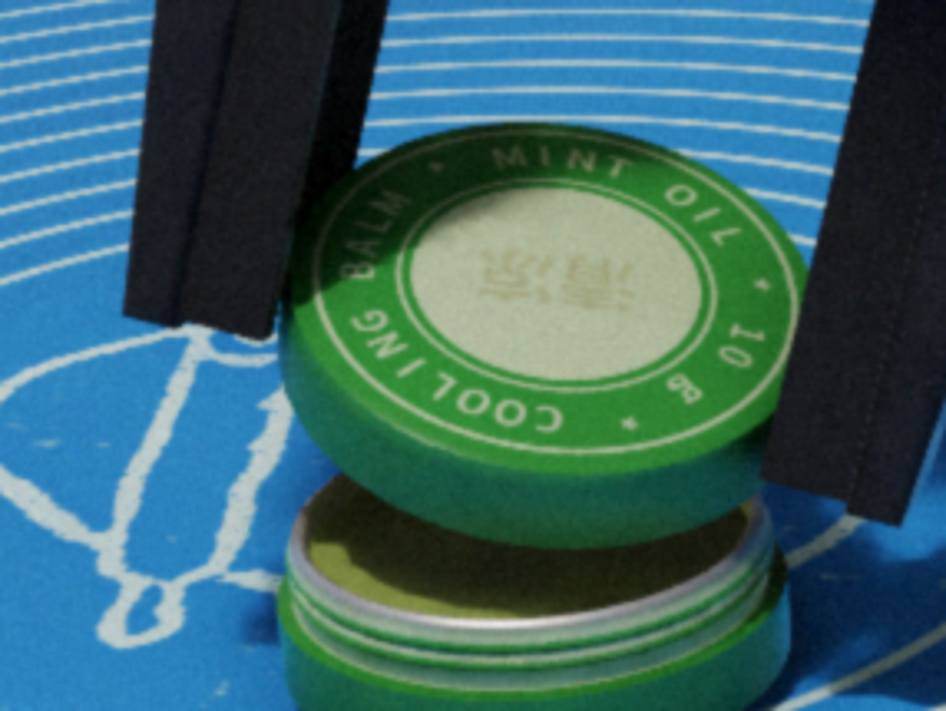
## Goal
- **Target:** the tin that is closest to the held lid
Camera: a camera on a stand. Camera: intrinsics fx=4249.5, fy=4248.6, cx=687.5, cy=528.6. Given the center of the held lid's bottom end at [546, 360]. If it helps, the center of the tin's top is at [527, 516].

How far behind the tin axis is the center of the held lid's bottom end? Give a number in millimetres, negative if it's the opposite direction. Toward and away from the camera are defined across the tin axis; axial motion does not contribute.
8
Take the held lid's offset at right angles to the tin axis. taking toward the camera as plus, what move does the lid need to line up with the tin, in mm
+8 mm
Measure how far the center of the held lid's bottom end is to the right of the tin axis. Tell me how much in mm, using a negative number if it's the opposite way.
3
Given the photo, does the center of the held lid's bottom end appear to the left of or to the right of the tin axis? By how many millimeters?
3 mm right
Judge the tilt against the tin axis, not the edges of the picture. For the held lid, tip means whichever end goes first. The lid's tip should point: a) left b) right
b
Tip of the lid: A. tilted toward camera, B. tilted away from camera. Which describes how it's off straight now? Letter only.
B
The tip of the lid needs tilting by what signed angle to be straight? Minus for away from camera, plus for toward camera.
+19°
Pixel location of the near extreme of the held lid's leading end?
[546, 549]
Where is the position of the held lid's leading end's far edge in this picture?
[546, 186]
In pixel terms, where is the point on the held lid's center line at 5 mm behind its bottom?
[552, 316]
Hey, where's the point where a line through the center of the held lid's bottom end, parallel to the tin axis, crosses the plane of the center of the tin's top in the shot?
[554, 475]
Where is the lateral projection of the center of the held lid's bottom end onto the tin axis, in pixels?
[519, 398]
